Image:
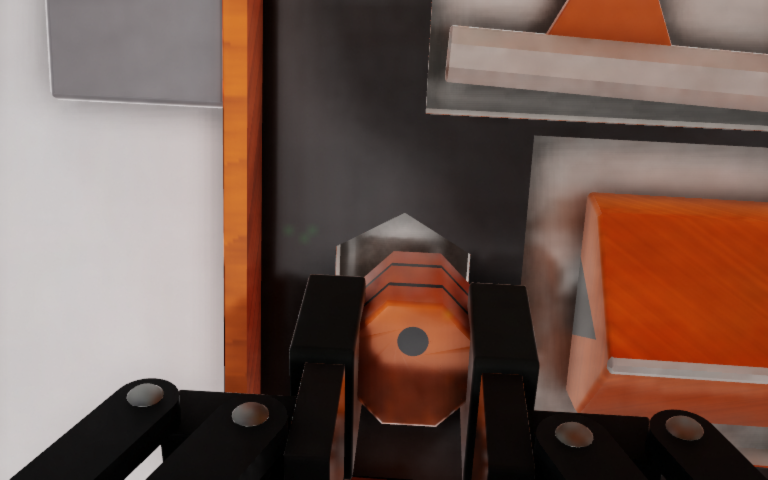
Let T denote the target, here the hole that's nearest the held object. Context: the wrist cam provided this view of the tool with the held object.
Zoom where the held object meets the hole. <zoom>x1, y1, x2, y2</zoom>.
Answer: <zoom>260, 80, 590, 410</zoom>
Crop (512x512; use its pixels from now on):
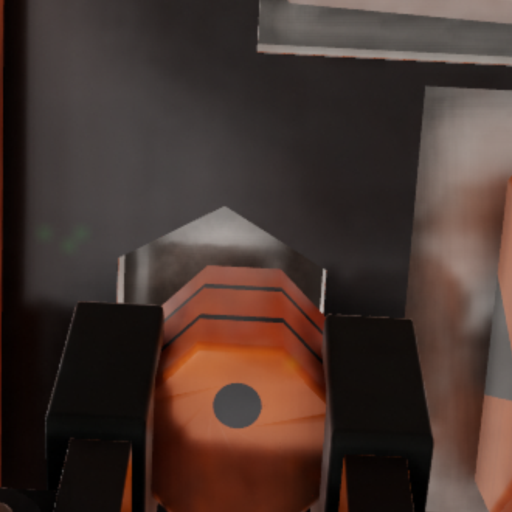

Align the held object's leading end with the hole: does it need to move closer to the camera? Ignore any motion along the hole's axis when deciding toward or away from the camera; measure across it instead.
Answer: Yes

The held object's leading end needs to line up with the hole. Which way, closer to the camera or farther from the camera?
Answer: Closer

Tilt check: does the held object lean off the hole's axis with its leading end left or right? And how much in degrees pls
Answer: 1 deg left

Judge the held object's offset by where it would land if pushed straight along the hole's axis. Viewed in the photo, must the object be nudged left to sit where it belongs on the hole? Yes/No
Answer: Yes

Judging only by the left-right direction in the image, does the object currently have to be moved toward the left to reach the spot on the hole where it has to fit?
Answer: Yes

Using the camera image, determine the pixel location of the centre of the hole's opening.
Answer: [219, 321]

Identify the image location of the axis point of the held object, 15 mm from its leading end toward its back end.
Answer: [236, 413]

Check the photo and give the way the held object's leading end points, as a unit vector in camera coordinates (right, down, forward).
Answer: [0.05, -0.26, 0.96]

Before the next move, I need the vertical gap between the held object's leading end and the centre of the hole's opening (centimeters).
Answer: 0.10

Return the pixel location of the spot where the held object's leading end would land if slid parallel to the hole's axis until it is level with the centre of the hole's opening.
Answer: [240, 344]

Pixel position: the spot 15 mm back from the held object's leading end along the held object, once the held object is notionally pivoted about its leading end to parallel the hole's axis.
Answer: [234, 414]

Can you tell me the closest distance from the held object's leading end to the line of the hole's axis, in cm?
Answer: 0.28
